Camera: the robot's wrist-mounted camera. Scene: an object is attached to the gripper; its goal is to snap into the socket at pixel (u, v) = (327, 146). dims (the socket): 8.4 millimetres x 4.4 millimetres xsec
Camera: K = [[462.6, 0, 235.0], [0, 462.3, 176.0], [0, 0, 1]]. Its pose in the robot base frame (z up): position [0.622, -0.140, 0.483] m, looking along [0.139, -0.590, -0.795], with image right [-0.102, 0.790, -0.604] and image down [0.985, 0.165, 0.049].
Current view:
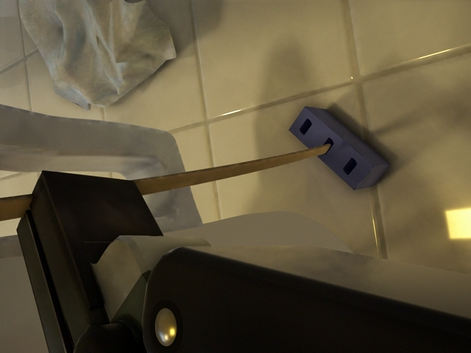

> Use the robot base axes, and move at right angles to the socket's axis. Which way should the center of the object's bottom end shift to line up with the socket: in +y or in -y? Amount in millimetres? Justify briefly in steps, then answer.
Move down in the image ≈ -1.2 mm, along [0.99, 0.13, 0.00]
Move away from the camera ≈ 6.2 mm, along [0.13, -0.99, 0.00]
y: -1.2 × 0.13 + 6.2 × -0.99 = -6.3 mm
Final answer: 6.3 mm -y
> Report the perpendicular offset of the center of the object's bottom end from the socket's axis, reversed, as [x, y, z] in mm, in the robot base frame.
[-0.4, -6.3, 0.0]
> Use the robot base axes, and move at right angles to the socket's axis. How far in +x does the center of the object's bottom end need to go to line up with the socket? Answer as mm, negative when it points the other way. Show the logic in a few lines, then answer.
Move down in the image ≈ -1.2 mm, along [0.99, 0.13, 0.00]
Move away from the camera ≈ 6.2 mm, along [0.13, -0.99, 0.00]
x: -1.2 × 0.99 + 6.2 × 0.13 = -0.4 mm
Final answer: -0.4
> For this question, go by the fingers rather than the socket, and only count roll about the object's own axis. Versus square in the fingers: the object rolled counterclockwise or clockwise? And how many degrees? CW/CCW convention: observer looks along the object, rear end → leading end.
1 degree counterclockwise
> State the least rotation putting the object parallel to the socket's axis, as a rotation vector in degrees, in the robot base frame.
[5, -3, 0]
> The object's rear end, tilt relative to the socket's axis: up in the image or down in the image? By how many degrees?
4 degrees down
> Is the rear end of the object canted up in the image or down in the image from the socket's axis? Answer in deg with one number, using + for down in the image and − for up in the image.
4
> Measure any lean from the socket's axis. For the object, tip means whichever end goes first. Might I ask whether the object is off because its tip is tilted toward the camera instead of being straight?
No
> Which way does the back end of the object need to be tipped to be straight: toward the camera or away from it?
The back end needs to be tipped away from the camera.
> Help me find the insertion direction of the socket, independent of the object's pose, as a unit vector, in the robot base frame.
[0.00, 0.00, -1.00]
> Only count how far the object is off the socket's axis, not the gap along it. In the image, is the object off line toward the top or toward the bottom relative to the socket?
Toward the bottom
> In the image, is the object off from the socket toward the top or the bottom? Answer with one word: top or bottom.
bottom
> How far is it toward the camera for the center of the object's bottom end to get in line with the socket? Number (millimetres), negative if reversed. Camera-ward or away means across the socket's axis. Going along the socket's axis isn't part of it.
-6.2
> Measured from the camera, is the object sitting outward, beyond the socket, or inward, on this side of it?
Inward
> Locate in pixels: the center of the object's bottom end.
(327, 148)
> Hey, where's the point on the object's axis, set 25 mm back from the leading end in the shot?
(307, 152)
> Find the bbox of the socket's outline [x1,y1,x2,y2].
[320, 137, 333, 154]
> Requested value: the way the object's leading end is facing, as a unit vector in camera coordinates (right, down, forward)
[0.53, -0.12, 0.84]
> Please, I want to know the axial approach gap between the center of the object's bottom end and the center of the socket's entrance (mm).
12.2
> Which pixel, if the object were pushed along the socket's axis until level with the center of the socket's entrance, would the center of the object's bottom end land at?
(338, 148)
